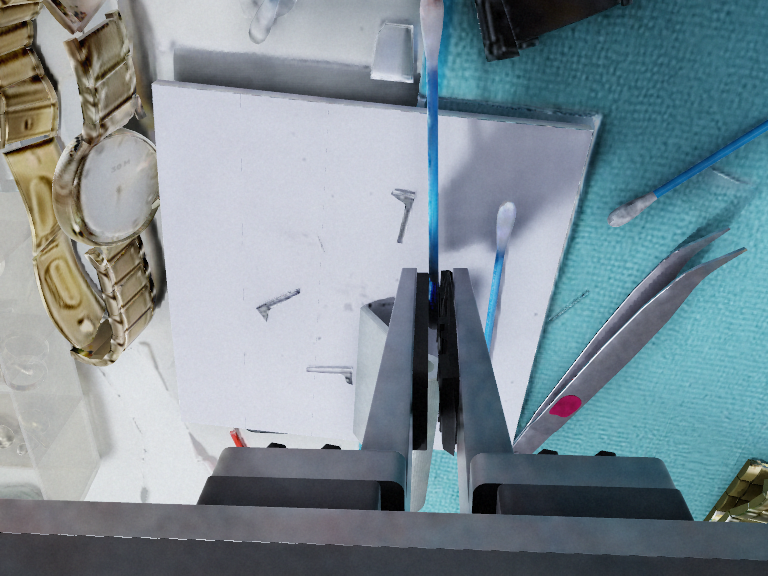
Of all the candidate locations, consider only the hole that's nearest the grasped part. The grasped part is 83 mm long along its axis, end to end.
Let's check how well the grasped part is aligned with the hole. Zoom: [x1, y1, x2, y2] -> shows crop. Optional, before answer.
[300, 210, 480, 390]
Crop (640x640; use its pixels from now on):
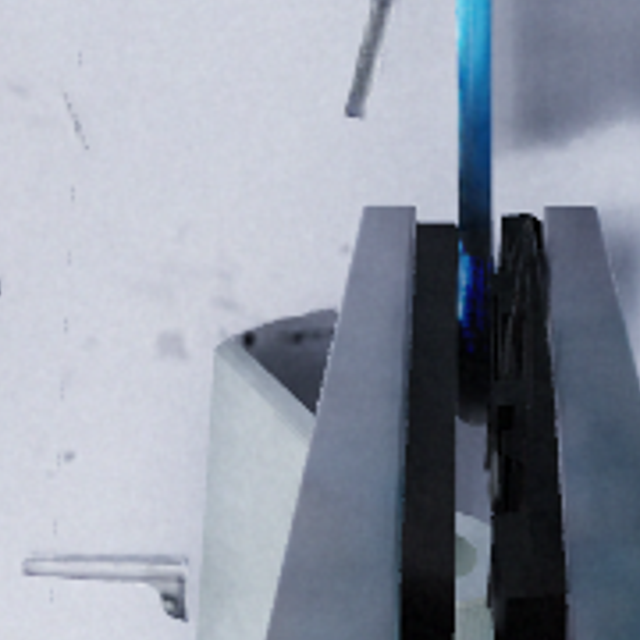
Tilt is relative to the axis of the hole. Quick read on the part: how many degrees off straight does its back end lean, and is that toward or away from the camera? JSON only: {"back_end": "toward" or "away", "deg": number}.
{"back_end": "away", "deg": 2}
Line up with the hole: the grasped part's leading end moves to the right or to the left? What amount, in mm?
Left, 1.8 mm
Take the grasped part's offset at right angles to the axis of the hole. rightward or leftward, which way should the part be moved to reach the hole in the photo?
leftward
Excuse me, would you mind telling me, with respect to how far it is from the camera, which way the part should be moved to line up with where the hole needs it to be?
Nearer the camera
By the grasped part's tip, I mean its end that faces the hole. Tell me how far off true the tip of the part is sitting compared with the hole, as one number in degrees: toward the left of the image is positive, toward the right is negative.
-6°
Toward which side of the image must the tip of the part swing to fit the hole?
Left
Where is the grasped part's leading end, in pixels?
(477, 421)
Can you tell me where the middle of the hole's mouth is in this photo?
(436, 553)
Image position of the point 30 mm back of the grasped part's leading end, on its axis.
(476, 48)
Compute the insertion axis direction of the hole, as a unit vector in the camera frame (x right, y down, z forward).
[-0.07, 0.86, 0.51]
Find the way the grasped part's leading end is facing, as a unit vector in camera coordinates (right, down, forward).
[0.04, 0.88, 0.47]
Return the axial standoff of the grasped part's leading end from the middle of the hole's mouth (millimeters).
11.4 mm
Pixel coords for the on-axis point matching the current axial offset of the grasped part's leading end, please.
(452, 431)
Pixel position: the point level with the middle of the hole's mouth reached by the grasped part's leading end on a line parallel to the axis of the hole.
(461, 544)
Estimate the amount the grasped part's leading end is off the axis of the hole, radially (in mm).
2.5 mm
